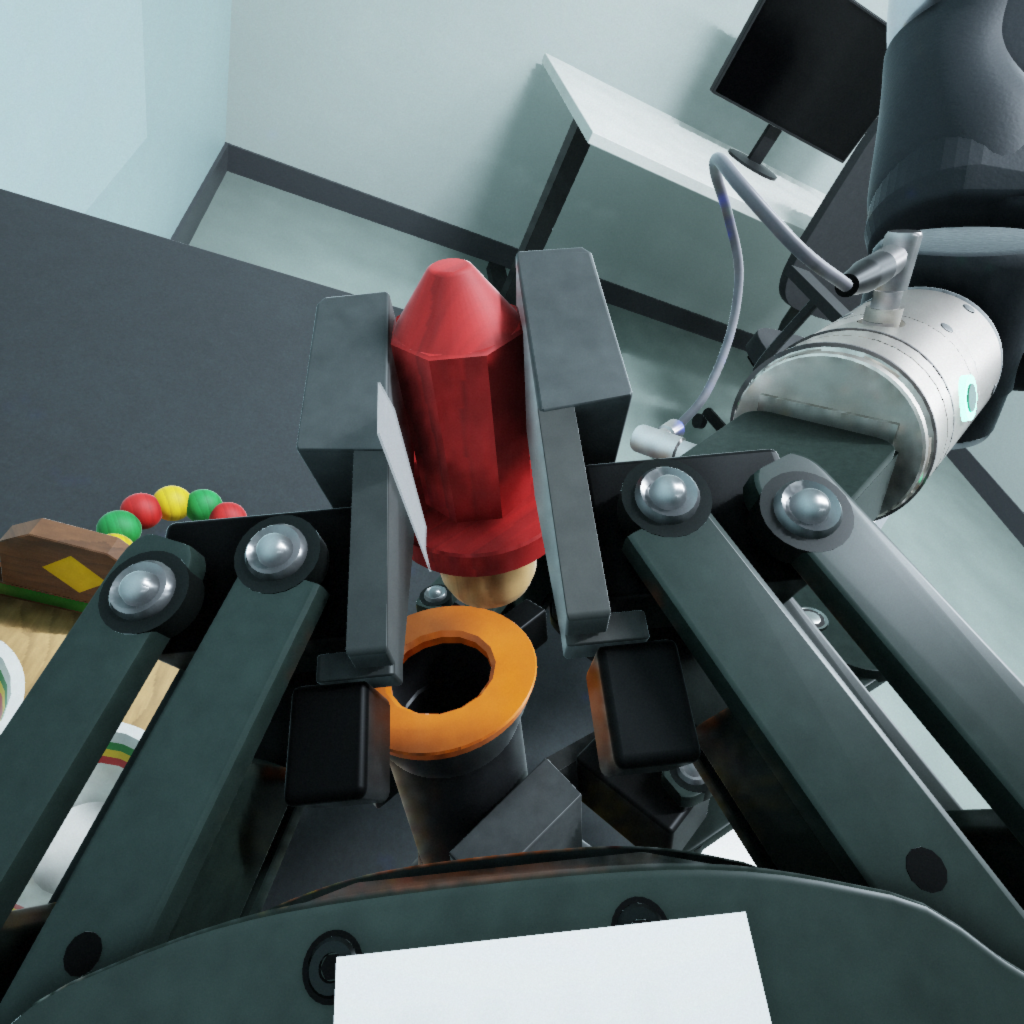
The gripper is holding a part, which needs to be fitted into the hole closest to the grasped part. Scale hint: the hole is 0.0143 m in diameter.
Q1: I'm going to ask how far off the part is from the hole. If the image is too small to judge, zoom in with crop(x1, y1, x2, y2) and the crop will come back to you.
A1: crop(220, 80, 850, 710)
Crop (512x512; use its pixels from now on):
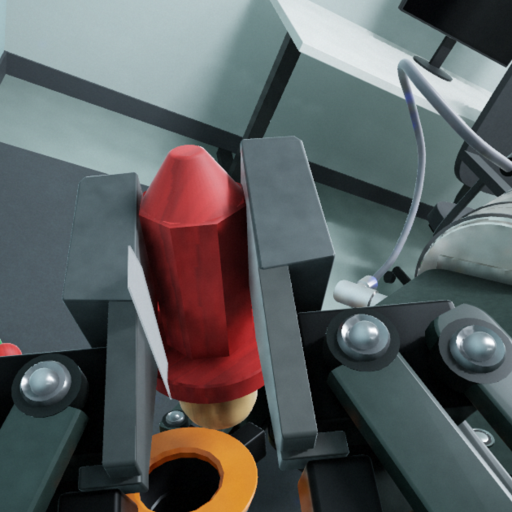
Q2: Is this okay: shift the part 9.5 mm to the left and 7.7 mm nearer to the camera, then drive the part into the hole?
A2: No. Tilt the part's tail end 13° further from the camera, pivoting on its leading end. Then make that move, and guide it straight in.
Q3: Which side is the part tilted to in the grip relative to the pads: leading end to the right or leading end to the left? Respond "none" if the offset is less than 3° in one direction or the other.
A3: none
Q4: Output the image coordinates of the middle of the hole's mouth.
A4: (178, 478)
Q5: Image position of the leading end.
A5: (219, 402)
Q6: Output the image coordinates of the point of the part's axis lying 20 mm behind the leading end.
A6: (208, 318)
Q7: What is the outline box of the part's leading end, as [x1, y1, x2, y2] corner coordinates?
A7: [182, 375, 255, 432]
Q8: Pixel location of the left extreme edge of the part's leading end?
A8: (182, 409)
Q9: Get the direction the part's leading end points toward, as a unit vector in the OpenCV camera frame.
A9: [0.06, 0.71, 0.70]
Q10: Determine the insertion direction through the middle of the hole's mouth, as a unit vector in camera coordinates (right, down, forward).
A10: [0.10, 0.85, 0.52]
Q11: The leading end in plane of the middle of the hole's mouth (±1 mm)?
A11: No
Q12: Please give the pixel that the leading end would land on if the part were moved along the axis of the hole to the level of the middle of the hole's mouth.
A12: (224, 439)
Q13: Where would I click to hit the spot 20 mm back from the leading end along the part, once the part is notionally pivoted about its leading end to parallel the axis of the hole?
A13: (204, 303)
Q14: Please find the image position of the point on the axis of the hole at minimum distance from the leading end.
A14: (170, 440)
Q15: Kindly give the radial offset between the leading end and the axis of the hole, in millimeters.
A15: 12.3
